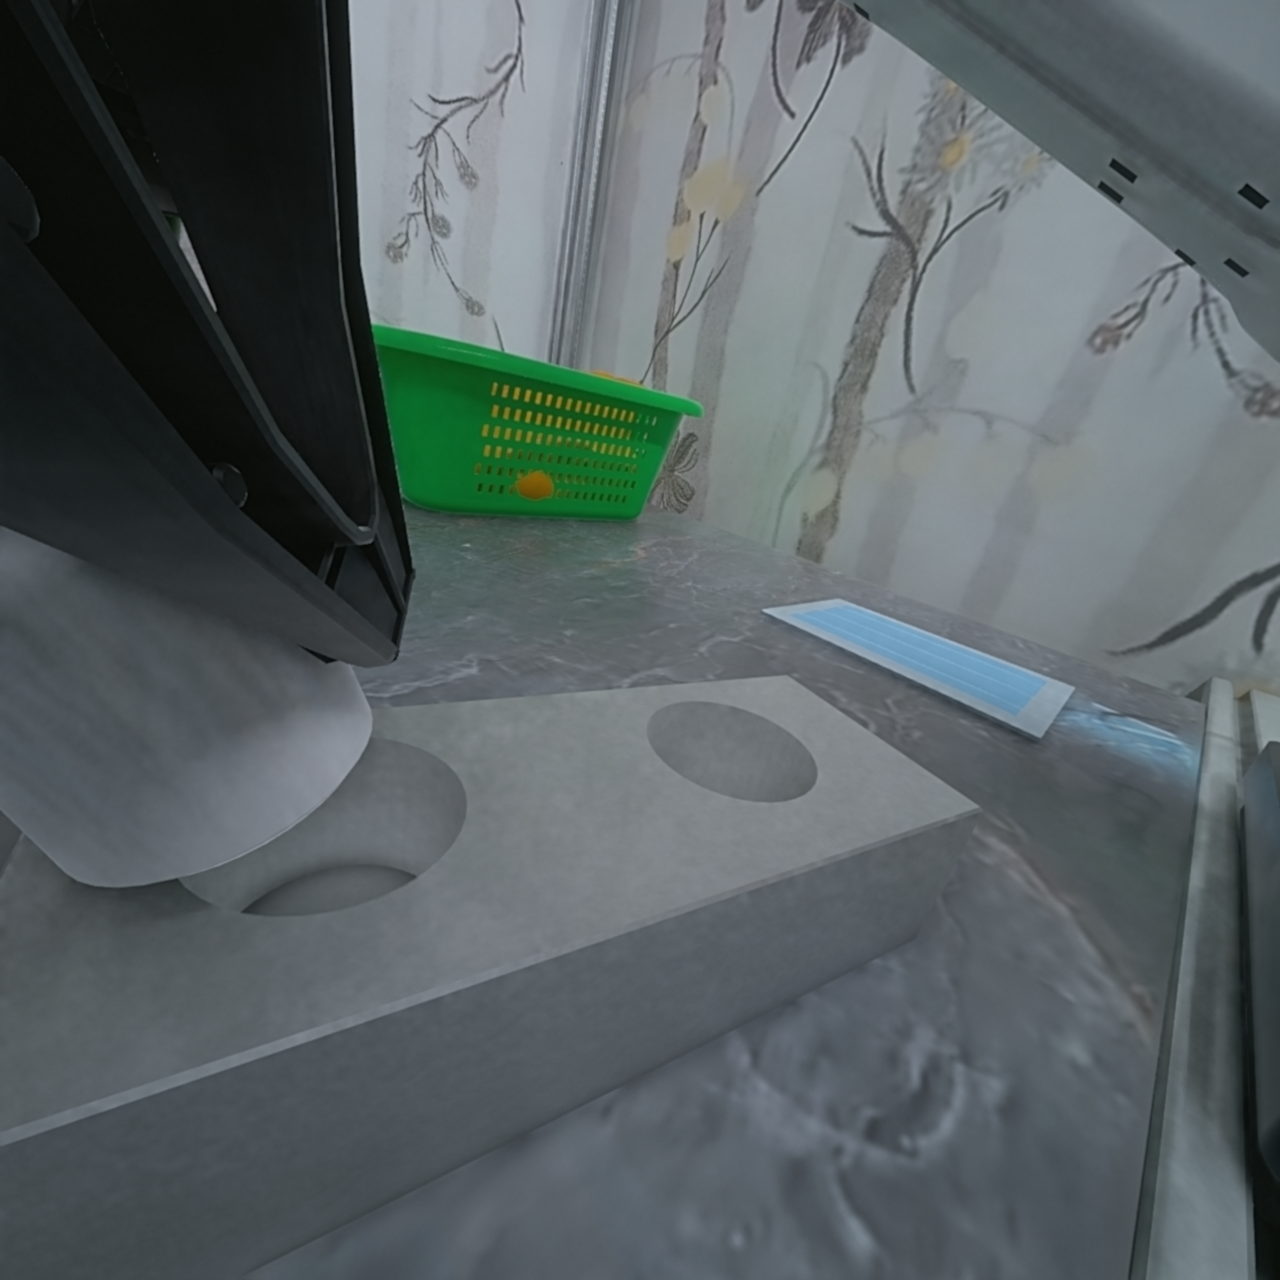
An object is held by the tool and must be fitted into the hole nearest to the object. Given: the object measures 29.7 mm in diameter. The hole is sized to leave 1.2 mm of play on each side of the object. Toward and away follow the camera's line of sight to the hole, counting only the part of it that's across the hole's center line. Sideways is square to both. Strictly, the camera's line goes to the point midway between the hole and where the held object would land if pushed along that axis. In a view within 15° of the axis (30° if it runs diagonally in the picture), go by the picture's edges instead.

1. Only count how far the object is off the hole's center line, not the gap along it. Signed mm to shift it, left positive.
-9.3 mm
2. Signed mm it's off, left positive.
9.3 mm
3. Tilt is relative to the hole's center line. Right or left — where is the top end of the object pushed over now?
It is pushed over to the left.
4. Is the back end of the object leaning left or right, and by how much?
Left, 20°
